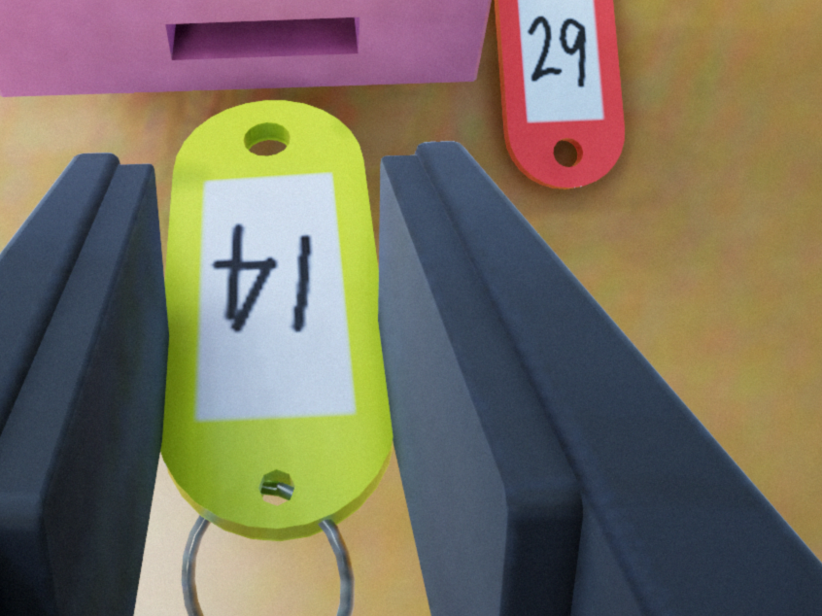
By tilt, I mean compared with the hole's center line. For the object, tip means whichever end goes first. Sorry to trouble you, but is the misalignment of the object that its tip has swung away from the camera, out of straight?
Yes
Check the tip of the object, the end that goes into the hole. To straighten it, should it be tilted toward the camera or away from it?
Toward the camera
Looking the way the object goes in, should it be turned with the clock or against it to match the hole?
With it
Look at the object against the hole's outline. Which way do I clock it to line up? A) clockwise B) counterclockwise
A
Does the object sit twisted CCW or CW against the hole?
It sits twisted 2° CCW.
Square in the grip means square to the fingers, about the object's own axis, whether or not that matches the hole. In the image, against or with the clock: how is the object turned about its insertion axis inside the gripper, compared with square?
against the clock
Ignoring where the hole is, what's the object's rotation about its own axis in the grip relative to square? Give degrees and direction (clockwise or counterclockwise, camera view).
3° counterclockwise
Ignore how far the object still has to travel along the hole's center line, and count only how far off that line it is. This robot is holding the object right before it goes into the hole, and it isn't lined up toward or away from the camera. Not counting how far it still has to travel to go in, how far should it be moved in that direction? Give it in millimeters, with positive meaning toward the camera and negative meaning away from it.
+1.9 mm
